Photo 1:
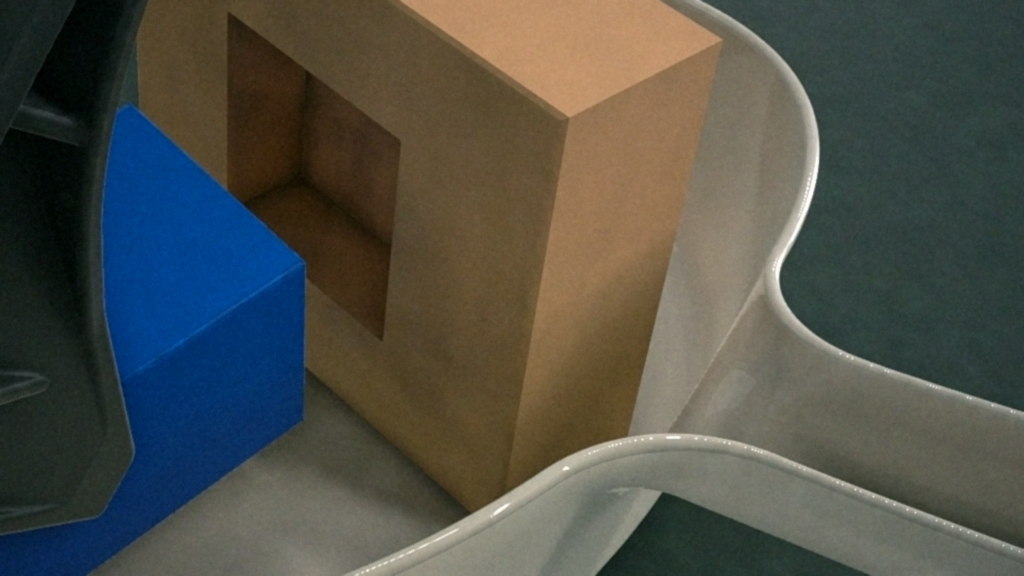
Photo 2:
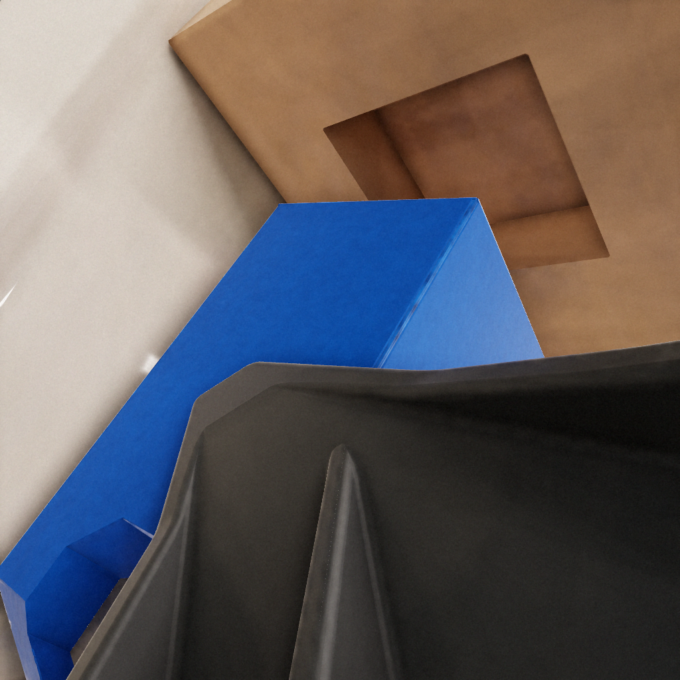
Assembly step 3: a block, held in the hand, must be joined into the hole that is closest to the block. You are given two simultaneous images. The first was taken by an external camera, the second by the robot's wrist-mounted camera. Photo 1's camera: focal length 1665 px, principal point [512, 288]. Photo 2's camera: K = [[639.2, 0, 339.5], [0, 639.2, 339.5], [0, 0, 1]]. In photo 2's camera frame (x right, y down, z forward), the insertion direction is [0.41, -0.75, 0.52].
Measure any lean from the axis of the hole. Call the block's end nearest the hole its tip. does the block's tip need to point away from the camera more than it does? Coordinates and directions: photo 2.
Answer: yes

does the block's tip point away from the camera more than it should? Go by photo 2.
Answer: no
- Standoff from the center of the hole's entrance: 22 mm
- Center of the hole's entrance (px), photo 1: [306, 179]
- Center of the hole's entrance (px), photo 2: [463, 191]

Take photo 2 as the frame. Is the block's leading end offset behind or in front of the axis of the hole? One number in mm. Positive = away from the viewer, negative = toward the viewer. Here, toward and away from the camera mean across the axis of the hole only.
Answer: 7

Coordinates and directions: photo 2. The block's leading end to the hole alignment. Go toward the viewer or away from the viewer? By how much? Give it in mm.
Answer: 7 mm toward

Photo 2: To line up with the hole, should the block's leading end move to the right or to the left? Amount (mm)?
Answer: 1 mm right
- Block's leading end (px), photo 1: [219, 265]
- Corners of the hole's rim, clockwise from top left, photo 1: [227, 10], [401, 140], [382, 342], [226, 211]
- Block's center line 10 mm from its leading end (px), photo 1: [172, 296]
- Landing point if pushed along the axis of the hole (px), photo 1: [321, 215]

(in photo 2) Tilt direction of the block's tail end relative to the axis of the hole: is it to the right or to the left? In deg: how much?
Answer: 4° left

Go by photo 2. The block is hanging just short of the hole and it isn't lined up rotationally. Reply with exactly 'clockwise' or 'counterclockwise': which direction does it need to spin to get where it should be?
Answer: counterclockwise
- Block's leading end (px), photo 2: [414, 287]
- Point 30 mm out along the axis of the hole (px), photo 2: [412, 297]
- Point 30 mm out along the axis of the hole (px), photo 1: [164, 246]
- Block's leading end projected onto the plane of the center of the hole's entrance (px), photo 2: [450, 212]
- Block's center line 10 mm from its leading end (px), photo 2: [390, 326]
